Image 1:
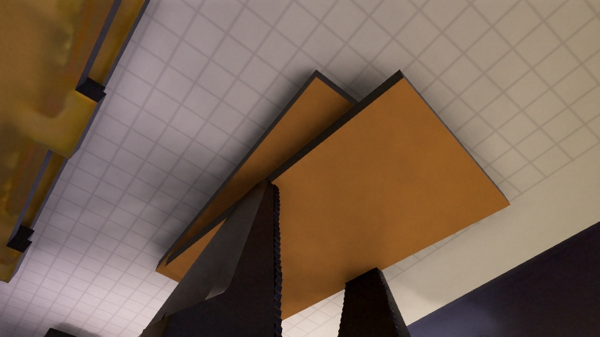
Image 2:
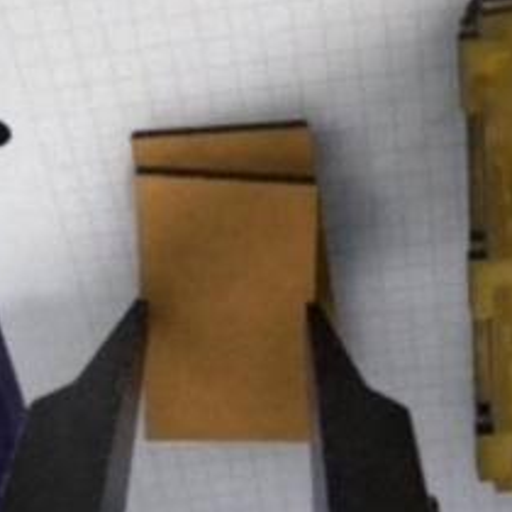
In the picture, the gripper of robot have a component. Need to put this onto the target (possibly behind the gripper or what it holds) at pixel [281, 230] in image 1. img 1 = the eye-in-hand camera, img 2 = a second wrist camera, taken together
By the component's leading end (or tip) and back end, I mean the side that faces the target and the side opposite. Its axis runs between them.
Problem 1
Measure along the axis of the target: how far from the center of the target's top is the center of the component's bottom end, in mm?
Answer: 1.1 mm
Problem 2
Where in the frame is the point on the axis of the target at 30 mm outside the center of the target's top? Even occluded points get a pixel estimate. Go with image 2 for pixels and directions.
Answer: x=244, y=408
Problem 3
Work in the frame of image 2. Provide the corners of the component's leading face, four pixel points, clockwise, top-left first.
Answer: x=136, y=165, x=327, y=170, x=308, y=432, x=146, y=427
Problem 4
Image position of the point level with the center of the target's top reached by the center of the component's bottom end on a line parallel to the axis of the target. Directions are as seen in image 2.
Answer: x=230, y=305
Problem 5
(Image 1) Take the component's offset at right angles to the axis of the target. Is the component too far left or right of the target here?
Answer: right
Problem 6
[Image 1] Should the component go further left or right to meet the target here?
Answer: left
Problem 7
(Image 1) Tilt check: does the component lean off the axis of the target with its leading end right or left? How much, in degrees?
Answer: 0°
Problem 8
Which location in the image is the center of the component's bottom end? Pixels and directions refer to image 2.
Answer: x=229, y=309
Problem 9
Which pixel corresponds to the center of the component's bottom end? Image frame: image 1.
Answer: x=316, y=226
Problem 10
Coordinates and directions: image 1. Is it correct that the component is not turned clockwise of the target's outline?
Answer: No
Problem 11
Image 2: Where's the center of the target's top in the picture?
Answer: x=246, y=275
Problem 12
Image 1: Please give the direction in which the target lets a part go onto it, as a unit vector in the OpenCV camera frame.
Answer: [0.03, -0.59, 0.80]
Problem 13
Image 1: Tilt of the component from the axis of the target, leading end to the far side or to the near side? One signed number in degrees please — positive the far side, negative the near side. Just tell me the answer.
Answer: 0
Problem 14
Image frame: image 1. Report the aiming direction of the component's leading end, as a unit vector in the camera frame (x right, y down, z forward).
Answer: [0.02, -0.59, 0.80]
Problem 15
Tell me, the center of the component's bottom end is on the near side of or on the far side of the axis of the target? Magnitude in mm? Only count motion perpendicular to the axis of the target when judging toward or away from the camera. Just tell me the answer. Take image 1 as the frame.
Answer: Near side, 2.9 mm
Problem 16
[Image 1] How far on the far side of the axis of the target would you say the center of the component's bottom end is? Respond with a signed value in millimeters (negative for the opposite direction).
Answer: -2.9
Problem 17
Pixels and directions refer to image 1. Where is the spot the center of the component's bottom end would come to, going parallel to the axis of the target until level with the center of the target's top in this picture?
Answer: x=316, y=222
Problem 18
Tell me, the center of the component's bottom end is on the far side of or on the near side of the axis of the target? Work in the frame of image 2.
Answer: Far side
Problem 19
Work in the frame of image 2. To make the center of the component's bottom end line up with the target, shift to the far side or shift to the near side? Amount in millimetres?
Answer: Near side, 7.0 mm
